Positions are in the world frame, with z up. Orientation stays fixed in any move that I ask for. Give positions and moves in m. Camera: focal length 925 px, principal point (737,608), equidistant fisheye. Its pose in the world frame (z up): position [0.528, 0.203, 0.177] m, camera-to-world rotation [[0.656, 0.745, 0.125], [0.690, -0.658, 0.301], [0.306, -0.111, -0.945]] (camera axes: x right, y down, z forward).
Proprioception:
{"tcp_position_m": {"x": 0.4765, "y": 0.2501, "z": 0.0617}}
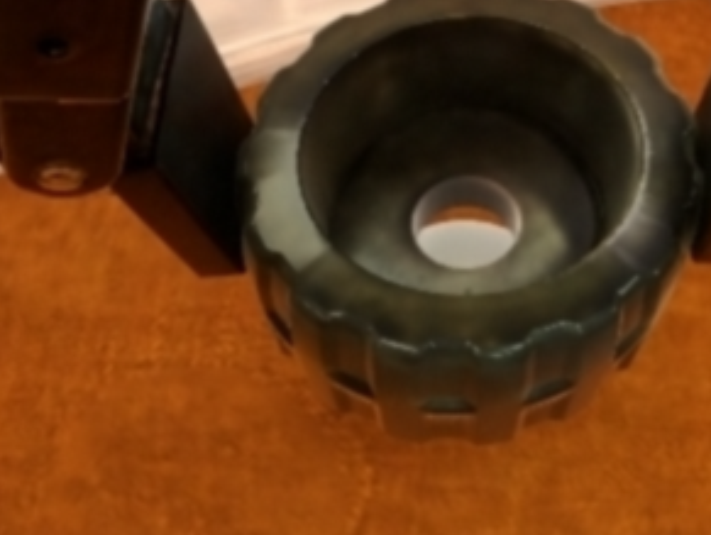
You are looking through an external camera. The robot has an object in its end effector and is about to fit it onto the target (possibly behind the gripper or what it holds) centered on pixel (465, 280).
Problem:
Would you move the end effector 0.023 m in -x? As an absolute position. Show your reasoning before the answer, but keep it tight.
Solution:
Now at {"x": 0.4765, "y": 0.2501, "z": 0.0617}
Move by {"x": -0.0230, "y": 0.0000, "z": 0.0000}
x: 0.4765 - 0.0230 = 0.4535
y: 0.2501 + 0.0000 = 0.2501
z: 0.0617 + 0.0000 = 0.0617
Final answer: {"x": 0.4535, "y": 0.2501, "z": 0.0617}
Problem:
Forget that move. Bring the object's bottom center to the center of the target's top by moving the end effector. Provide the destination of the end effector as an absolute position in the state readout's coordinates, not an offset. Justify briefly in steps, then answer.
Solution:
Now at {"x": 0.4765, "y": 0.2501, "z": 0.0617}
Move by {"x": 0.0020, "y": -0.0012, "z": -0.0047}
x: 0.4765 + 0.0020 = 0.4785
y: 0.2501 - 0.0012 = 0.2489
z: 0.0617 - 0.0047 = 0.0570
Final answer: {"x": 0.4785, "y": 0.2489, "z": 0.0570}
